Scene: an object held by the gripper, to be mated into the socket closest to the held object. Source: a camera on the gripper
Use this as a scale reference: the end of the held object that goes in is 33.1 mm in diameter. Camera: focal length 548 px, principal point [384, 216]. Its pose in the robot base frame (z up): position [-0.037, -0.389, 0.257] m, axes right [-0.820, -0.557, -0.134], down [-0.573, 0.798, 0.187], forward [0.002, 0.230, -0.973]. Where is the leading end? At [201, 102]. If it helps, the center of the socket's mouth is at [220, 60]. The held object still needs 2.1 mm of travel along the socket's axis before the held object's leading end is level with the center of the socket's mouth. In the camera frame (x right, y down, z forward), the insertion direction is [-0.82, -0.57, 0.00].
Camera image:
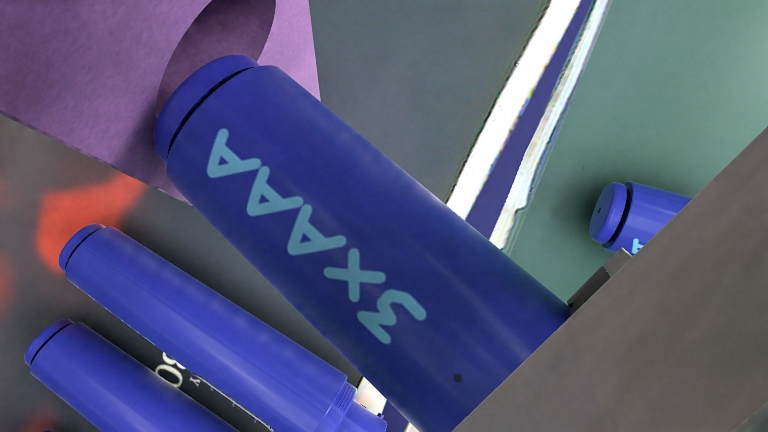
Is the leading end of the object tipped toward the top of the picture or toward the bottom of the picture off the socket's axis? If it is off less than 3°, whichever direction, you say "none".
up
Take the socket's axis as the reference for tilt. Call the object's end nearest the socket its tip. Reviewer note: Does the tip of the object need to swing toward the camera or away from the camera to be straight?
The tip needs to swing 5° toward the camera.
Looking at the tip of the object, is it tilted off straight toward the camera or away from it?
Away
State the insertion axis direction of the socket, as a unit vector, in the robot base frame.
[1.00, 0.00, 0.00]
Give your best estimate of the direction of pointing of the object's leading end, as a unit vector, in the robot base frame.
[0.99, -0.10, -0.11]
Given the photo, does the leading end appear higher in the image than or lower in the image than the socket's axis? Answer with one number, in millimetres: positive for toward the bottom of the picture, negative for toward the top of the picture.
9.5
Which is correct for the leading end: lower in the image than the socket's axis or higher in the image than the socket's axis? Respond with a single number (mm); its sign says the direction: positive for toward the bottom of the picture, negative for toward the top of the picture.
9.5
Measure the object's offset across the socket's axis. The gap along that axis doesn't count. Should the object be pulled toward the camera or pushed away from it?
pushed
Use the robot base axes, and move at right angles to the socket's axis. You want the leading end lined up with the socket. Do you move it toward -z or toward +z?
-z
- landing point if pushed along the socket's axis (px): [192, 97]
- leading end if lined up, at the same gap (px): [228, 65]
